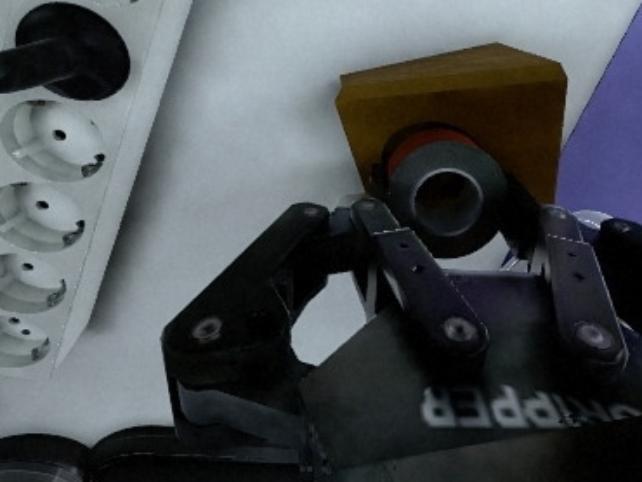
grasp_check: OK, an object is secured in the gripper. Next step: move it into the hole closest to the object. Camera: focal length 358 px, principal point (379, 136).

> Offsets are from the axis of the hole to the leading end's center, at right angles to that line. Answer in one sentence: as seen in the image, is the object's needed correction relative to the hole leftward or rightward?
Its needed correction is leftward.
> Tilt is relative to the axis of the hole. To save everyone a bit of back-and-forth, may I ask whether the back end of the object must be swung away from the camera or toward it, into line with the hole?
Away
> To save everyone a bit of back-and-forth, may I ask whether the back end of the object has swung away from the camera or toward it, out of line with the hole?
Toward
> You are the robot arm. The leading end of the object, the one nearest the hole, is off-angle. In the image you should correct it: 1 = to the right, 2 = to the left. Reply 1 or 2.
1
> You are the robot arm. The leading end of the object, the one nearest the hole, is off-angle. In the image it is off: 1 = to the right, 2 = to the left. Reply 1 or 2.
2
